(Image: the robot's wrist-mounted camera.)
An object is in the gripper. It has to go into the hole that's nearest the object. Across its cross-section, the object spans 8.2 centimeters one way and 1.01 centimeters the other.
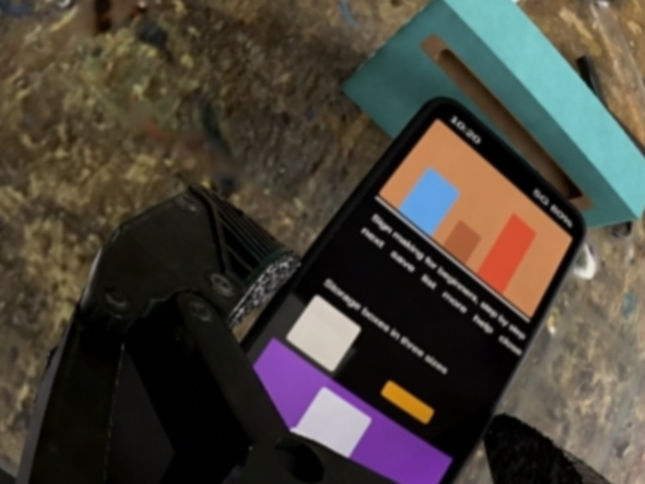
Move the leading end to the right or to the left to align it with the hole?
Left

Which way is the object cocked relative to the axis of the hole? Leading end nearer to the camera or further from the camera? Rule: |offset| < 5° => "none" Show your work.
If it were straight, the object would be seen about 54° from end-on
It's seen about 54° from end-on
Its back end leans 54 - 54 = 0°
Final answer: none

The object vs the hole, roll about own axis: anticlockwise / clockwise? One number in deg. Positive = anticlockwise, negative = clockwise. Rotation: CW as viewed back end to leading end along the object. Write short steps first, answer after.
Across its leading end, its midline runs from [447, 98] to [580, 218]
Matched to the hole, that would run from [453, 93] to [572, 220]
So it's rolled about 8° anticlockwise
Final answer: 8

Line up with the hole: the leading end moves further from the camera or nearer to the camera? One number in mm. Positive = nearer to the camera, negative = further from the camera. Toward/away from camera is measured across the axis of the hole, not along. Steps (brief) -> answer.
Leading end at [516, 159], hole at [512, 128]
Gap along the axis ≈ 10.4 mm
Pushed straight in, it lands at [528, 141]
Its miss has a component of 2.6 px further from the camera
Scale that way ≈ 1.56 px/mm
Offset = 2.6 / 1.56 = 1.7 mm
Final answer: 1.7

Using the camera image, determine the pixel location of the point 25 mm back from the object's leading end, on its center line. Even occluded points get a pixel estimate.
[486, 207]

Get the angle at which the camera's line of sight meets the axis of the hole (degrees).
52

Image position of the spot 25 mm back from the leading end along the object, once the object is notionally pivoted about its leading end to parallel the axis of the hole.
[486, 207]

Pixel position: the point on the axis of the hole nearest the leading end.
[500, 146]
